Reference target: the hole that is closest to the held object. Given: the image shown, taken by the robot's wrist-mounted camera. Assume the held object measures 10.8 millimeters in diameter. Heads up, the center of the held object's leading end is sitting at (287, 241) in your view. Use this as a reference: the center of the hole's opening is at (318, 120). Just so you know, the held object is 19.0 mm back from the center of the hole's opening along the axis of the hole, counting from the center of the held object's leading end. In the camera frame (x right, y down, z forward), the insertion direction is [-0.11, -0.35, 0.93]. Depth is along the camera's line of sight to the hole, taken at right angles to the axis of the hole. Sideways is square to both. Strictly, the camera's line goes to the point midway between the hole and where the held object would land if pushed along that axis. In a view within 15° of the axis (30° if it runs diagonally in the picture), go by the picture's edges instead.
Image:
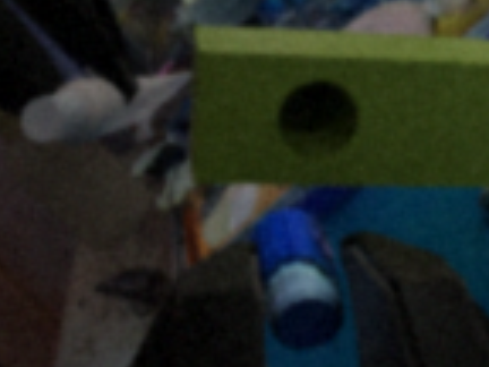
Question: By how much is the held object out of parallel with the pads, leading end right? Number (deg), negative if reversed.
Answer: -3
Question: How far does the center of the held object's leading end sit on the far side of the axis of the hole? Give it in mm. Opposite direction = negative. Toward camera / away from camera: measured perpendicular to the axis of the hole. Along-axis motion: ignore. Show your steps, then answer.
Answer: Leading end at (287, 241), hole at (318, 120)
Gap along the axis ≈ 19.0 mm
Pushed straight in, it lands at (270, 187)
Its miss has a component of 43.7 px away from the camera
Scale that way ≈ 5.97 px/mm
Offset = 43.7 / 5.97 = 7.3 mm
Final answer: 7.3
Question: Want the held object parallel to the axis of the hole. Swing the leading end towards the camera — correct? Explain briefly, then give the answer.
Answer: If it were straight, the held object would be seen about 28° from end-on
It's seen about 31° from end-on
Its back end leans 31 - 28 = 3° away from the camera, so its leading end points towards the camera
Final answer: No
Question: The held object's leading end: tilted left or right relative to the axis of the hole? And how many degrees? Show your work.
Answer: Leading end at (287, 241)
10 mm back along its center line: (297, 281)
If it were straight, that would be at (299, 277)
The difference has a component of 3.0 px left
At about 7.93 px/mm, that's 3.0 / 7.93 = 0.4 mm
Its back end leans asin(0.4 / 10) = 2° that way, so its leading end points right
Final answer: Right, 2°
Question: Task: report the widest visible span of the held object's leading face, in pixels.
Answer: 80 px
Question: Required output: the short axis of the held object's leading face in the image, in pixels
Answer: 67 px
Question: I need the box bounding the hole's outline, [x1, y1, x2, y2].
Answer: [277, 80, 358, 157]
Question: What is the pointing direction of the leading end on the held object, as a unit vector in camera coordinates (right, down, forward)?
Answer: [-0.10, -0.41, 0.91]
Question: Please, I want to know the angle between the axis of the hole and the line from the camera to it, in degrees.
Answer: 21°
